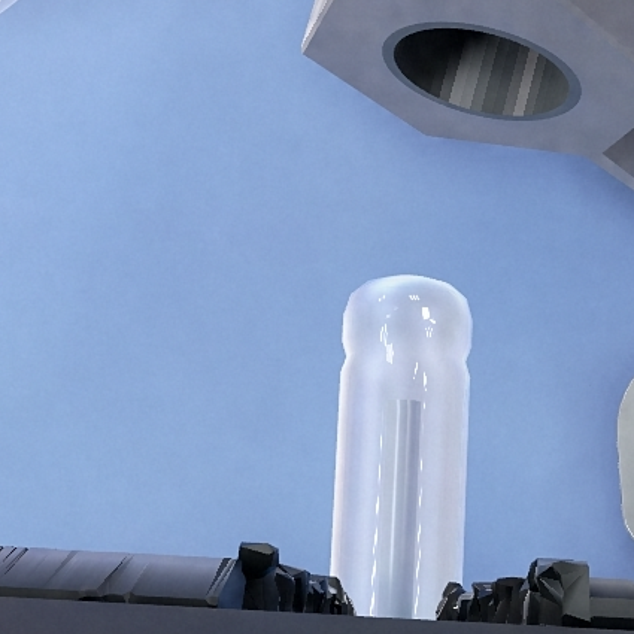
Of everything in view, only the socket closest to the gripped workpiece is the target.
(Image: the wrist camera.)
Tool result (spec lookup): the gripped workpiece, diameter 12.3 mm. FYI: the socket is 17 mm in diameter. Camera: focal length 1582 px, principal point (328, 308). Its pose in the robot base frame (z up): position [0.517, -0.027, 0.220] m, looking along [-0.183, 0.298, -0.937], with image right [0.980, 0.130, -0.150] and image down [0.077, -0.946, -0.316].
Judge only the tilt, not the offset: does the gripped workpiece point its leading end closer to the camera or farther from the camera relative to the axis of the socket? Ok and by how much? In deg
closer, 6°

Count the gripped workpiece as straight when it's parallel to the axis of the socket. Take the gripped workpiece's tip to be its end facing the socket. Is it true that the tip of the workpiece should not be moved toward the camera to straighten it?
Yes

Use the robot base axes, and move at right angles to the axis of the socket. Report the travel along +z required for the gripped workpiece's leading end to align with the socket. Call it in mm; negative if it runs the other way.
7.4

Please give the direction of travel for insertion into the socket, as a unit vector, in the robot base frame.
[0.13, 0.99, 0.00]

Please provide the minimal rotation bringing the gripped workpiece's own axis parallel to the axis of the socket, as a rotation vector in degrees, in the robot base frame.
[-8, 1, -11]

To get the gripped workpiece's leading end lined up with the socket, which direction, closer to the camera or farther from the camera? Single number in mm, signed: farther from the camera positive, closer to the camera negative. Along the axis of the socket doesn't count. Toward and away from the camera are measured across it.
-7.8

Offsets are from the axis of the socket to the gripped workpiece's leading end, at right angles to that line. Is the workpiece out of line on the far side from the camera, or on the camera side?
On the far side from the camera, 7.8 mm.

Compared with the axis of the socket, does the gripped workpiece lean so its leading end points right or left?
left

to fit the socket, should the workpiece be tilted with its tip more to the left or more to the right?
right

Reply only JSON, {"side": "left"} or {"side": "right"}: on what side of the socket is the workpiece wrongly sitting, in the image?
{"side": "left"}

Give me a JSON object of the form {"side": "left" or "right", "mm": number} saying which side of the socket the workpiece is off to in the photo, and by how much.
{"side": "left", "mm": 1.6}

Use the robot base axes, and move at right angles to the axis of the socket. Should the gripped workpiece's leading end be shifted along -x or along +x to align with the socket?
+x
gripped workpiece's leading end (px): (409, 277)
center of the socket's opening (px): (480, 73)
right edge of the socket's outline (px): (568, 96)
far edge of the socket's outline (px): (470, 109)
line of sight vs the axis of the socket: 65°
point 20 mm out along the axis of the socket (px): (429, 268)
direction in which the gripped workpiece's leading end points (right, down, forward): [0.05, -0.98, 0.17]

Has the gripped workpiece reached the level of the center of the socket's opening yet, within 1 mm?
no
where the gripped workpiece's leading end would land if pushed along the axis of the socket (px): (456, 102)
